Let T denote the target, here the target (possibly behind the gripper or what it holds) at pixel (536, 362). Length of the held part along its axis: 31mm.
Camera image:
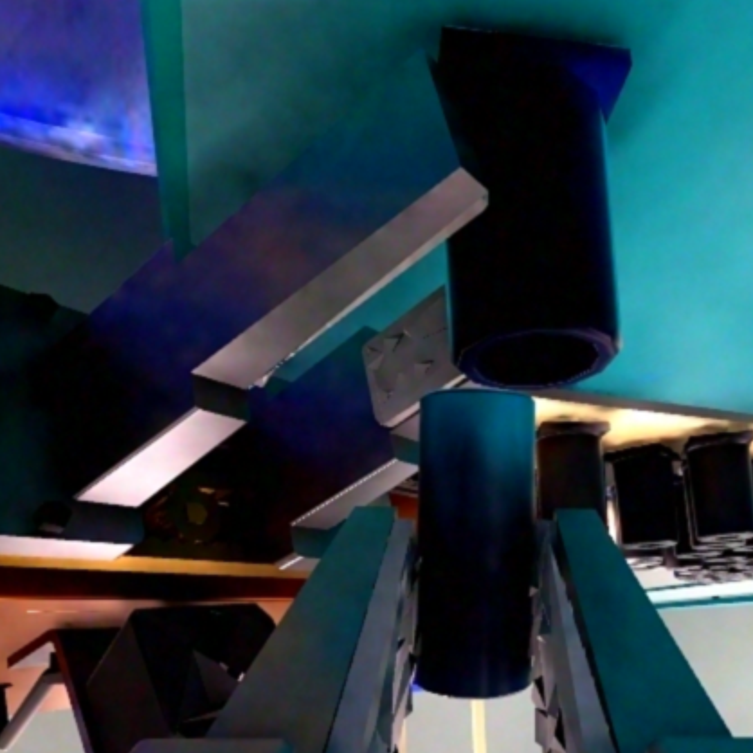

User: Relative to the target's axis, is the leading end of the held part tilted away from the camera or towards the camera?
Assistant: towards
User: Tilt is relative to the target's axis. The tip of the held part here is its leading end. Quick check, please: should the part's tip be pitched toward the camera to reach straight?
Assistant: No
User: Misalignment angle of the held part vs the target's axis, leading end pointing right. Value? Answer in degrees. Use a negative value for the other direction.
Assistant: 4
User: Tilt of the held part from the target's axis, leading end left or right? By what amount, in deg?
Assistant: right, 4°
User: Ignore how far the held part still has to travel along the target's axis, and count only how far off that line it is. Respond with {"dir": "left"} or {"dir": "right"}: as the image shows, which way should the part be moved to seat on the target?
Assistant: {"dir": "right"}
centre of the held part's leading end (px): (477, 397)
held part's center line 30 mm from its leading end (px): (473, 675)
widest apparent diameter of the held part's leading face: 117 px
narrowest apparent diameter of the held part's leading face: 21 px
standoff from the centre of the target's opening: 4.5 mm
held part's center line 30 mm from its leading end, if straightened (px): (491, 683)
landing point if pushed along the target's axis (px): (475, 358)
